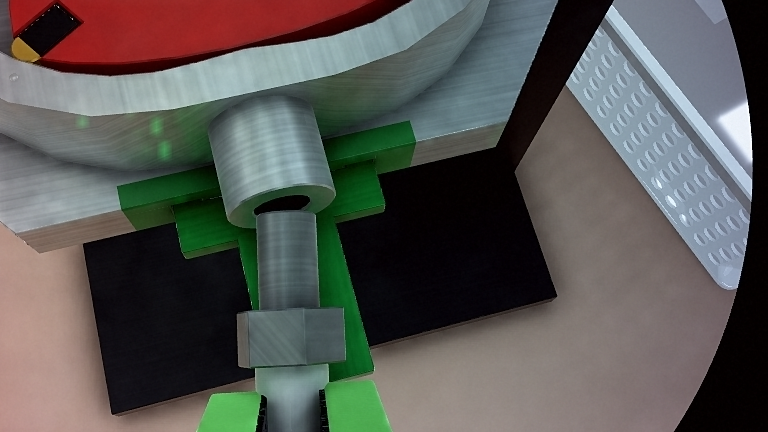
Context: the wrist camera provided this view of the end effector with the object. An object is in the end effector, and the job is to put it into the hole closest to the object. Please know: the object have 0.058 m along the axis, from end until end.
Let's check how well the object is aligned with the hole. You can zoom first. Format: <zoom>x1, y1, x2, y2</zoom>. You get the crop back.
<zoom>160, 80, 470, 390</zoom>
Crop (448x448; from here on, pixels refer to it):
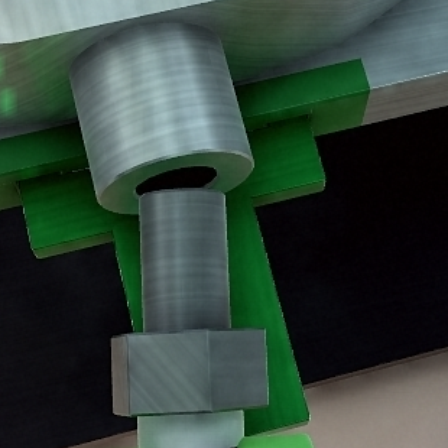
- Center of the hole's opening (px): (176, 183)
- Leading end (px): (182, 194)
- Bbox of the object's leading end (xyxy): [139, 187, 224, 199]
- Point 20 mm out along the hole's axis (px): (215, 337)
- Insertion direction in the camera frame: [-0.26, -0.93, 0.27]
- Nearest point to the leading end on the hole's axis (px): (184, 215)
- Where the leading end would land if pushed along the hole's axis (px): (173, 160)
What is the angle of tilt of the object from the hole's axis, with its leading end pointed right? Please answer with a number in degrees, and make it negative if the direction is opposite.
12
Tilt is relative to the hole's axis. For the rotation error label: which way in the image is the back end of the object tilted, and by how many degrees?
Left, 12°
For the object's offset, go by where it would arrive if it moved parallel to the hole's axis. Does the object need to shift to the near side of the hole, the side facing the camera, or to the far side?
far
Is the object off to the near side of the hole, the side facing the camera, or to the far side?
near
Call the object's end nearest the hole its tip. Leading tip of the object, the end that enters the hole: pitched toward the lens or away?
Toward the lens
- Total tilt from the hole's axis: 15°
